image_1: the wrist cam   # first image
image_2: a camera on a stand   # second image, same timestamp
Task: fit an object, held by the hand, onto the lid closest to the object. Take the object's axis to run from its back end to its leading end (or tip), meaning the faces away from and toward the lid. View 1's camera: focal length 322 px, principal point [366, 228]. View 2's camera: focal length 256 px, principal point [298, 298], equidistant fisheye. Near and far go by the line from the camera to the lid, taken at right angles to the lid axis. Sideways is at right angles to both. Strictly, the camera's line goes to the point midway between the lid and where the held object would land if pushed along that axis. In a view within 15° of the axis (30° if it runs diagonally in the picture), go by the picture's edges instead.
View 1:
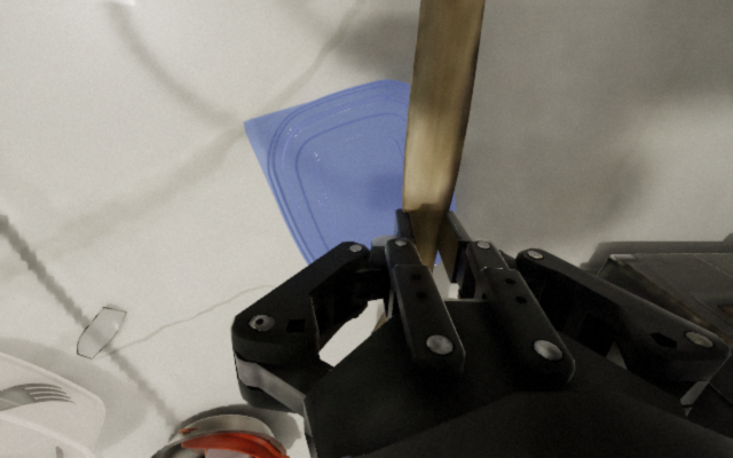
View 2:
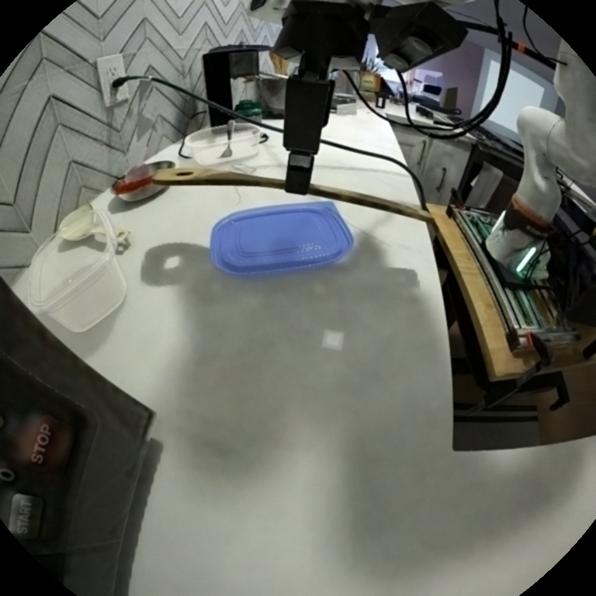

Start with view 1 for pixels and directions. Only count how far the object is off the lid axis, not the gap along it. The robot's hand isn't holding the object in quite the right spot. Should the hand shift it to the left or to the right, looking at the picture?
It should shift it to the left.
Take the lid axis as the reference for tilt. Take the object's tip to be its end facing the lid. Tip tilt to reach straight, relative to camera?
12° toward the camera.
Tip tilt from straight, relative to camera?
12° away from the camera.
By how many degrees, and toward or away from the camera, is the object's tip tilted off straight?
12 degrees, away from the camera.
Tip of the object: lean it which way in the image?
Left
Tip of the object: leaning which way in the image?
Right
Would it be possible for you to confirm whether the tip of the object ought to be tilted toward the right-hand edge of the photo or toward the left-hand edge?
It ought to be tilted toward the left-hand edge.
